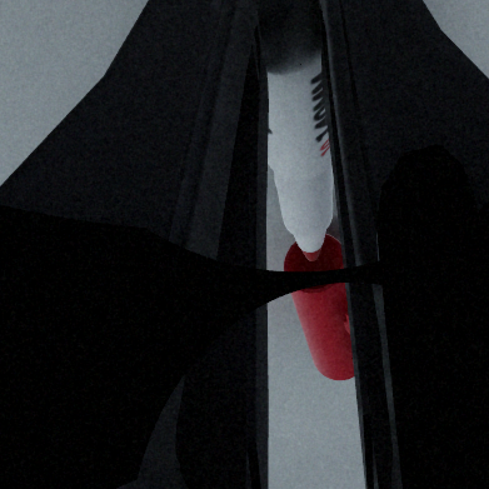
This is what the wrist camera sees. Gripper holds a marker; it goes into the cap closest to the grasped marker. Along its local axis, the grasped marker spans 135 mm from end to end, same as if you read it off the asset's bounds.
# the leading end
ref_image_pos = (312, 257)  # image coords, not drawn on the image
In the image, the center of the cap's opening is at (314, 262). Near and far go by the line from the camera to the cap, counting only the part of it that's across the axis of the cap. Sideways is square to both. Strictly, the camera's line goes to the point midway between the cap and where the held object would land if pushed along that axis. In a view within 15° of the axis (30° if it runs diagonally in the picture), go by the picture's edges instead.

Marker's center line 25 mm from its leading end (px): (304, 184)
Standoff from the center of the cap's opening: 3 mm
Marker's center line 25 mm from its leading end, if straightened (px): (288, 183)
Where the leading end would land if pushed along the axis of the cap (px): (314, 264)
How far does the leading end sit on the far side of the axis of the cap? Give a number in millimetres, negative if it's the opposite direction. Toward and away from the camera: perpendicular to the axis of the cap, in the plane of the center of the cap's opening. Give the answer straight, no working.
0
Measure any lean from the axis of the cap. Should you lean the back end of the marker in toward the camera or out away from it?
away
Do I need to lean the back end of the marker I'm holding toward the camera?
No.
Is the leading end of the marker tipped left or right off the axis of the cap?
Left
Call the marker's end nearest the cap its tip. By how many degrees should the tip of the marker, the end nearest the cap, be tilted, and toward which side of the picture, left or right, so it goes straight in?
5° to the right
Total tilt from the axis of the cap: 5 degrees
